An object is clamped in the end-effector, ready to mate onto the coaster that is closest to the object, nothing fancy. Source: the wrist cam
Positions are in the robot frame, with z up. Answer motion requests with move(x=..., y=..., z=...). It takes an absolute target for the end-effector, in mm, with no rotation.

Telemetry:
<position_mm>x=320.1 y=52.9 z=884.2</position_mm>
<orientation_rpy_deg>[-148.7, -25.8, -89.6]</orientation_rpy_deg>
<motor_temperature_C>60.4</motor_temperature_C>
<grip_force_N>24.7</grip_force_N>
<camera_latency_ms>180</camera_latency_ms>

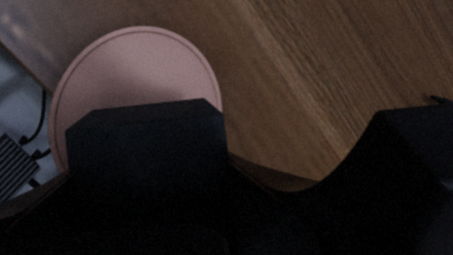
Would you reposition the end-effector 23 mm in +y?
move(x=320.1, y=75.9, z=884.2)

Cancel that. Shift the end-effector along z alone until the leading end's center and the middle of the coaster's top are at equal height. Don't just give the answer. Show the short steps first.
Now at x=320.1 y=52.9 z=884.2
Move by x=0.0 y=0.0 z=-16.0
x: 320.1 + 0.0 = 320.1
y: 52.9 + 0.0 = 52.9
z: 884.2 - 16.0 = 868.2
So: move(x=320.1, y=52.9, z=868.2)
